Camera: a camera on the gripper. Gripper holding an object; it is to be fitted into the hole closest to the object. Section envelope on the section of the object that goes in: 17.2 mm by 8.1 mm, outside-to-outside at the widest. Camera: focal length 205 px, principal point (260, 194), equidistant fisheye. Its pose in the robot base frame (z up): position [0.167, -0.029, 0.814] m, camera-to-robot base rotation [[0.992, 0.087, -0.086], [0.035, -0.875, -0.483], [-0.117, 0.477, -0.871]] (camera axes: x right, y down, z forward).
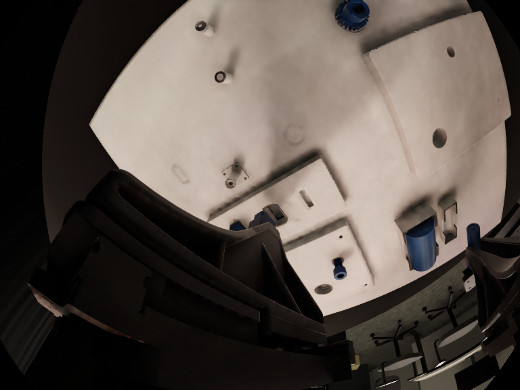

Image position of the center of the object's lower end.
(266, 220)

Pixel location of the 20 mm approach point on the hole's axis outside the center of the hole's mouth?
(274, 230)

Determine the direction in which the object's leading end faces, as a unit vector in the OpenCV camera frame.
[0.11, -0.48, 0.87]

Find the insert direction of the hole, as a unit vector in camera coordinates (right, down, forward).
[0.12, -0.48, 0.87]

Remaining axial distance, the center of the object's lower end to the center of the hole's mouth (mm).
13.7 mm

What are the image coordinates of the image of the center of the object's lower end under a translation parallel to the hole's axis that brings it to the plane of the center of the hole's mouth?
(267, 210)

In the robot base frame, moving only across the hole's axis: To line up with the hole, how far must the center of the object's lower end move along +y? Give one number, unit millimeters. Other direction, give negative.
-3.9

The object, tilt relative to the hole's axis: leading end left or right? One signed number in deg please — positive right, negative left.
0

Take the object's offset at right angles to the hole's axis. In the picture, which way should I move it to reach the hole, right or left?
right

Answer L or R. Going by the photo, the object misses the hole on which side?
L

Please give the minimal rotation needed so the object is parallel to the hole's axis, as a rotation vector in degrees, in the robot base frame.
[0, 0, 0]

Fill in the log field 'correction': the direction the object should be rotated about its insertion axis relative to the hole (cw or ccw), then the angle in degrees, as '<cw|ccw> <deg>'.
cw 5

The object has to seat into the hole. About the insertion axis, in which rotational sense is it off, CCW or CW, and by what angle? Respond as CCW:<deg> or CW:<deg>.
CCW:5

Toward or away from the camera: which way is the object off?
Toward the camera

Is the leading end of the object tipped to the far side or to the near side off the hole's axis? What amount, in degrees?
0 deg

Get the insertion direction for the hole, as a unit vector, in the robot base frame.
[0.00, 0.00, -1.00]
